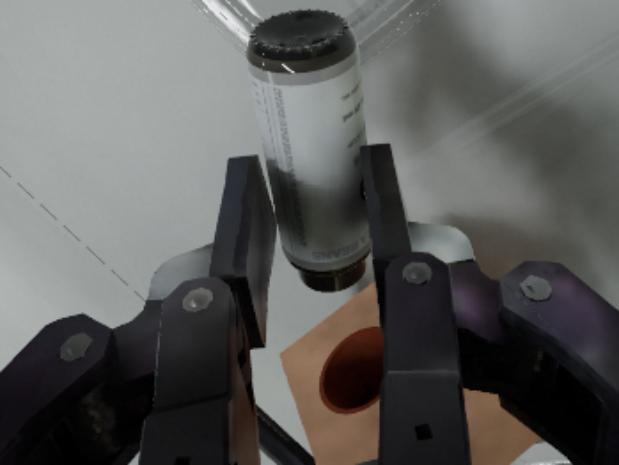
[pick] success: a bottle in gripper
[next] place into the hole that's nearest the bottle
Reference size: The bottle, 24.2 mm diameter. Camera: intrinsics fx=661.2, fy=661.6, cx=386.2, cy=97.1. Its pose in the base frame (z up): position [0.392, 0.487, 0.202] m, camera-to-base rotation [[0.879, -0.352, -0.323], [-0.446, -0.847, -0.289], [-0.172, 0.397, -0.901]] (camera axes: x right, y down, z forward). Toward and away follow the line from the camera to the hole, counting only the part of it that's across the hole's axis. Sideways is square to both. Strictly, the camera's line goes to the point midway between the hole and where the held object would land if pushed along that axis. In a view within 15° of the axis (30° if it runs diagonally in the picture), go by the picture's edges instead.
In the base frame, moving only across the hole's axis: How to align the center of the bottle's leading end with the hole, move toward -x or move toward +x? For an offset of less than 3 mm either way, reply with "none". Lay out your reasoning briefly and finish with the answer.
Move to the right ≈ -12.0 mm, along [0.79, 0.12, -0.60]
Move away from the viewer ≈ 5.1 mm, along [-0.61, 0.16, -0.77]
x: -12.0 × 0.79 + 5.1 × -0.61 = -12.6 mm
So: -x

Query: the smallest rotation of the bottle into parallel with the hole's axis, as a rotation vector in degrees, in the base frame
[2, -5, 24]

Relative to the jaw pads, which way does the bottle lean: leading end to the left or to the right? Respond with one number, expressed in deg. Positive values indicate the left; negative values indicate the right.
0

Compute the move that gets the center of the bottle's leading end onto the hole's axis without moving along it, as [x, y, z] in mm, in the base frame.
[-12.6, -0.7, 3.3]

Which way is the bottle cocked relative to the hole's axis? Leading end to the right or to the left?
left

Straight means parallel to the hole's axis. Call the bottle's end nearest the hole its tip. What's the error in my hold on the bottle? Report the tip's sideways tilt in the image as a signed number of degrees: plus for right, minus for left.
-21°

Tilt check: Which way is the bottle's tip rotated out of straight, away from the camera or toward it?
The tip is rotated 14° away from the camera.

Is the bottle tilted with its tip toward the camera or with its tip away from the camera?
It's tilted 14° with its tip away from the camera.

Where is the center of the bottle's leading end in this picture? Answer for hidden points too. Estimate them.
(332, 266)

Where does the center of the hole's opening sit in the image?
(359, 368)

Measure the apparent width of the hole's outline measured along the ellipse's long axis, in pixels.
89 px

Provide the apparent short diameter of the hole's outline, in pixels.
61 px

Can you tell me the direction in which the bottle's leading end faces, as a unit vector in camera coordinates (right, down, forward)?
[0.06, 0.85, 0.53]

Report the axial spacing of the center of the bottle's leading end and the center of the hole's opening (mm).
38.1 mm

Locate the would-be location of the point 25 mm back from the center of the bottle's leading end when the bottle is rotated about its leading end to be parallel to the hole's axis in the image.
(281, 202)
